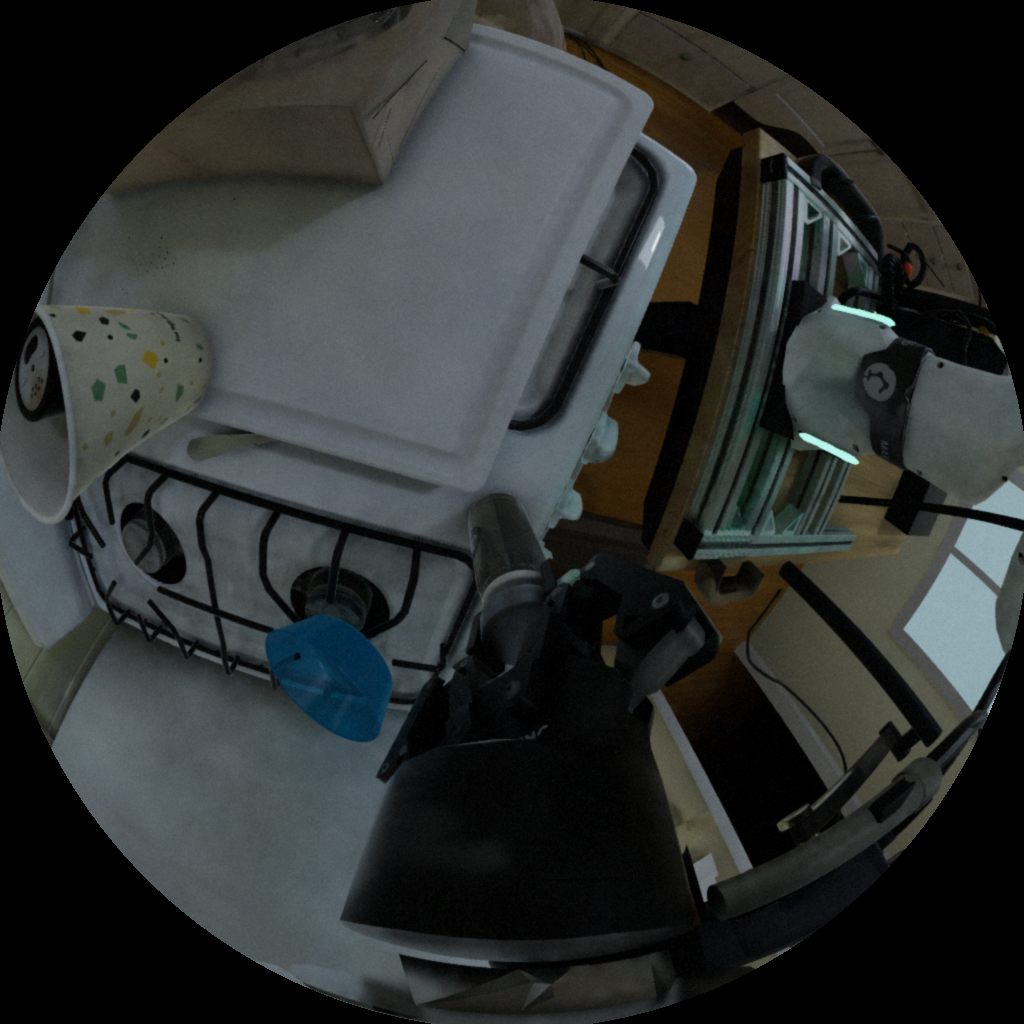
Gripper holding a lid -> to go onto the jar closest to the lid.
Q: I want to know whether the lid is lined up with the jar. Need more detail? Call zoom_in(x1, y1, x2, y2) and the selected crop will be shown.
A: zoom_in(460, 530, 600, 670)
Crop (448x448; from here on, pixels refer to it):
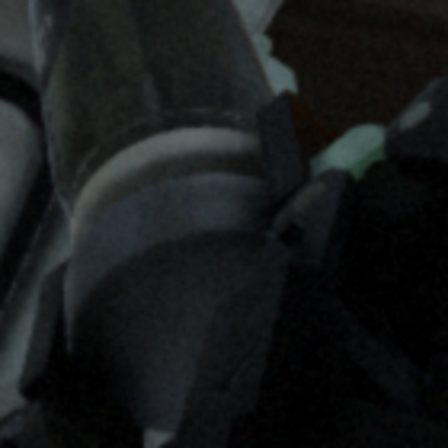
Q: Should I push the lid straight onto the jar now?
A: No. Swing the lid's rear end 3° right and 5° farther from the camera, pivoting on its leading end. Shift the lid 0.5 mm right. Then guide it straight on.
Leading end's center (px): (202, 282)
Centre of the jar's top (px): (193, 240)
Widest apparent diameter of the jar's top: 237 px
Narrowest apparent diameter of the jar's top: 166 px
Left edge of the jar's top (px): (78, 271)
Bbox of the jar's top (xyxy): [74, 148, 307, 320]
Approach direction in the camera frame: [-0.17, -0.48, 0.86]
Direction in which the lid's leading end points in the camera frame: [-0.11, -0.41, 0.91]
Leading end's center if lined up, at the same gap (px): (205, 281)
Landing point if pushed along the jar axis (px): (190, 241)
